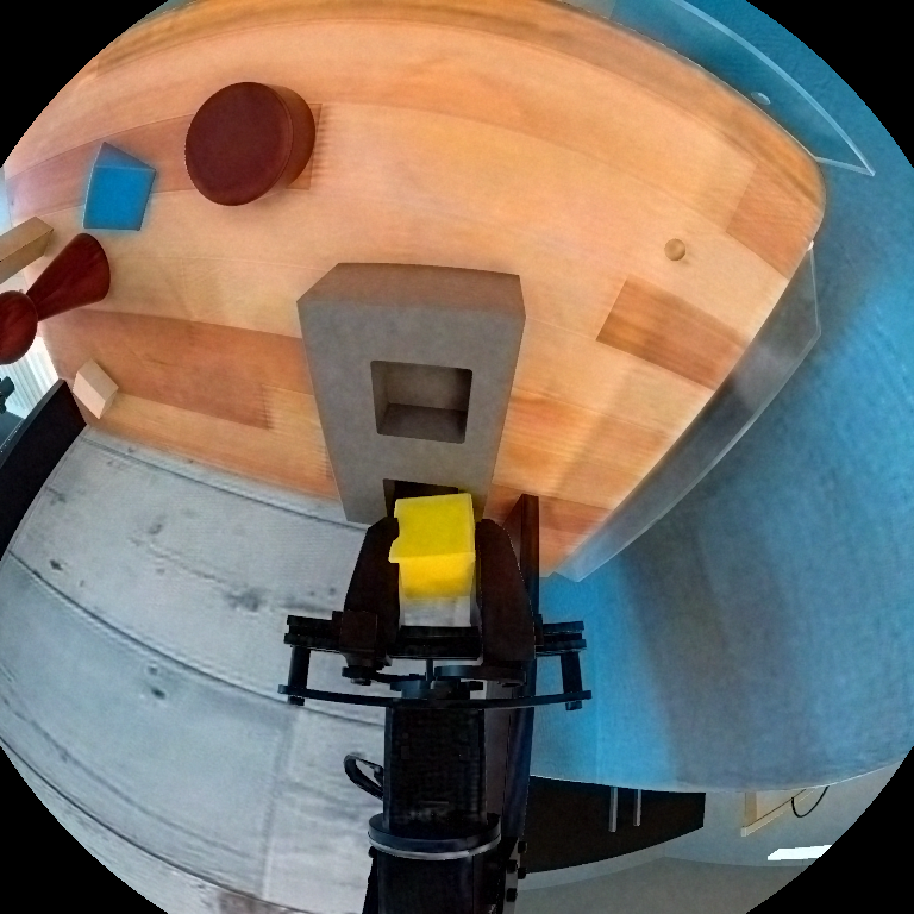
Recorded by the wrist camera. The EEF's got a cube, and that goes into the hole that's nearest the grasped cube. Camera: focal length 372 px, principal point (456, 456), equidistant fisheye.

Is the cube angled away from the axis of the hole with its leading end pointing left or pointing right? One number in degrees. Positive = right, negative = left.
-5
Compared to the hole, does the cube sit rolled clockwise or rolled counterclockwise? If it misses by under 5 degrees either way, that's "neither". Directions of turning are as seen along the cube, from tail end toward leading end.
counterclockwise
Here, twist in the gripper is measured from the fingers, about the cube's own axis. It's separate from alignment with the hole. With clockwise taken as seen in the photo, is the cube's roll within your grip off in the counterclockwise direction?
Yes
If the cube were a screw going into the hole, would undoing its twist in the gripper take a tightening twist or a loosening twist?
It would take a tightening twist of 9 degrees.
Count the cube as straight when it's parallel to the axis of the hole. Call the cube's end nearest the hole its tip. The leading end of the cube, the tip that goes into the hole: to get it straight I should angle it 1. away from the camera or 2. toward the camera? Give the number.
2
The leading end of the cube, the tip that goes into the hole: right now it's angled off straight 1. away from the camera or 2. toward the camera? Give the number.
1
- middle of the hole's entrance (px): (420, 505)
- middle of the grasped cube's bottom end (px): (438, 519)
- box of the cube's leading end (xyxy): [395, 491, 476, 542]
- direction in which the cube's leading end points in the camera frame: [-0.02, -0.64, 0.77]
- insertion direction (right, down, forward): [0.09, -0.73, 0.68]
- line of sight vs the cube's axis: 50 degrees
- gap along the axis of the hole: 5.5 mm
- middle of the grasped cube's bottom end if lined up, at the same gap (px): (418, 516)
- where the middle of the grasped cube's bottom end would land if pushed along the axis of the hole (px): (439, 508)
